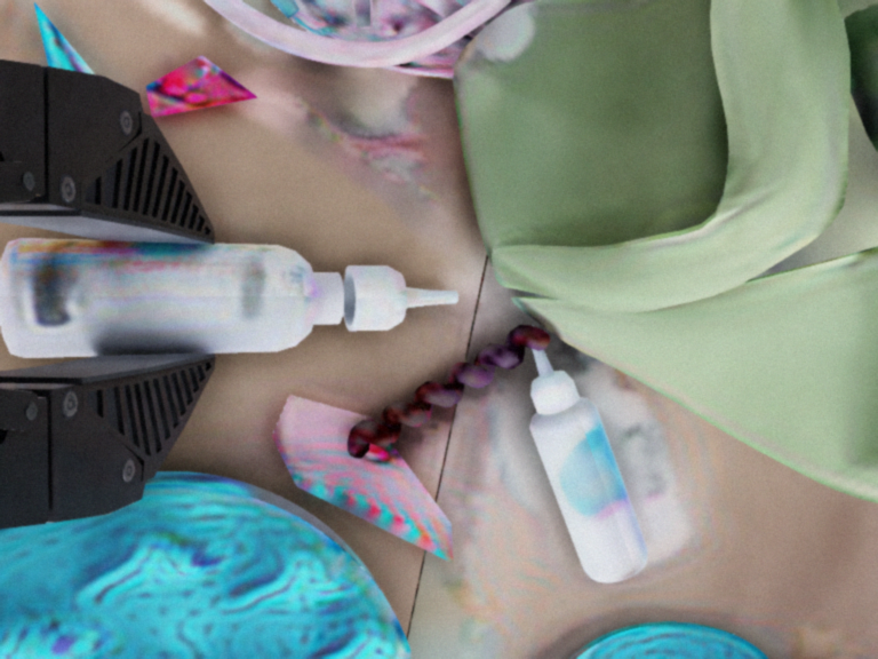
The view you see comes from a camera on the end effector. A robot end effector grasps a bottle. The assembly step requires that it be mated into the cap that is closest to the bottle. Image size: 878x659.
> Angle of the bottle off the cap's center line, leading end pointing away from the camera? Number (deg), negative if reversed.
+2
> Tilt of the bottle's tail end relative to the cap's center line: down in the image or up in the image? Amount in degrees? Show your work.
Leading end at (337, 298)
50 mm back along its center line: (159, 298)
If it were straight, that would be at (159, 300)
The difference has a component of 2.1 px up in the image
At about 3.62 px/mm, that's 2.1 / 3.62 = 0.6 mm
Its tail end leans asin(0.6 / 50) = 1° that way, so its leading end points down in the image
Answer: up, 1°
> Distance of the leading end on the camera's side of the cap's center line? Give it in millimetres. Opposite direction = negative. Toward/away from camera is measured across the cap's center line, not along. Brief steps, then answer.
Leading end at (337, 298), cap at (349, 298)
Gap along the axis ≈ 3.9 mm
Pushed straight in, it lands at (350, 298)
Its miss has a component of 1.2 px towards the camera
Scale that way ≈ 0.74 px/mm
Offset = 1.2 / 0.74 = 1.6 mm
Answer: +1.6
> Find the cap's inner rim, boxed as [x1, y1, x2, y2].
[343, 271, 355, 326]
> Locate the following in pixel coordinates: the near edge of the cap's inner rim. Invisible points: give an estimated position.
(355, 298)
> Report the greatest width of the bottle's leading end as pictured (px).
52 px
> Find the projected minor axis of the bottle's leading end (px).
13 px
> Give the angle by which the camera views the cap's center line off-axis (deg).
77°
